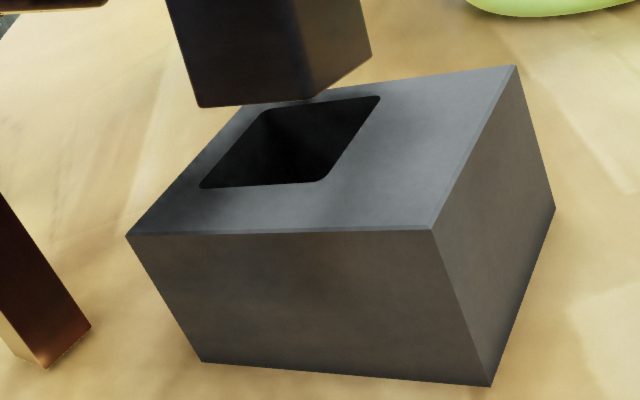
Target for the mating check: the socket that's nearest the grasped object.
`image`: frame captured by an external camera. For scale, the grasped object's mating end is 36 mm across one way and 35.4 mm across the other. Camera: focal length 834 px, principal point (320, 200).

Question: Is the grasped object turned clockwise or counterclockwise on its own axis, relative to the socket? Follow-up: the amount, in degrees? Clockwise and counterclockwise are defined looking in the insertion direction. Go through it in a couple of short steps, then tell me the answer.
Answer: Across its leading end, its midline runs from (233, 87) to (346, 76)
Matched to the socket, that would run from (233, 87) to (346, 76)
So it's rolled about 0°
Answer: 0 degrees
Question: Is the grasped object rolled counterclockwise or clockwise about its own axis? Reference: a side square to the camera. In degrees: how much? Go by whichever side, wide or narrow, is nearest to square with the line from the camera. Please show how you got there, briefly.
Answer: Across its leading end, its midline runs from (233, 87) to (346, 76)
Square to the camera, that would run from (220, 99) to (354, 65)
So it's rolled about 35° clockwise
Answer: 35 degrees clockwise
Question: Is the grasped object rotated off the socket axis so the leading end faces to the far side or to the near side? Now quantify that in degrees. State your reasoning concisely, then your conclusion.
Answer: Leading end at (287, 82)
20 mm back along its center line: (268, 6)
If it were straight, that would be at (256, 12)
The difference has a component of 3.2 px to the far side
At about 1.14 px/mm, that's 3.2 / 1.14 = 2.8 mm
Its top leans asin(2.8 / 20) = 8° that way, so its leading end points to the near side
Answer: 8 degrees to the near side
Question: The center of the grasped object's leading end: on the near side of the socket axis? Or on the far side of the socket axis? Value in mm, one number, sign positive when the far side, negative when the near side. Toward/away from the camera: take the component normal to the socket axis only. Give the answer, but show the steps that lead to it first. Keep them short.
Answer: Leading end at (287, 82), socket at (290, 141)
Gap along the axis ≈ 12.4 mm
Pushed straight in, it lands at (305, 123)
Its miss has a component of 10.7 px to the far side
Scale that way ≈ 1.58 px/mm
Offset = 10.7 / 1.58 = 6.8 mm
Answer: 6.8
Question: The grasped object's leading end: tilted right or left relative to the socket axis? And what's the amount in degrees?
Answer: 9 degrees left
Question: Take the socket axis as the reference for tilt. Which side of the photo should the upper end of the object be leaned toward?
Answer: The left.
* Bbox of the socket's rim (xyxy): [194, 94, 384, 189]
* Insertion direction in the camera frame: [0.36, 0.80, 0.49]
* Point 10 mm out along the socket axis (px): (275, 108)
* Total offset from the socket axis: 8.8 mm
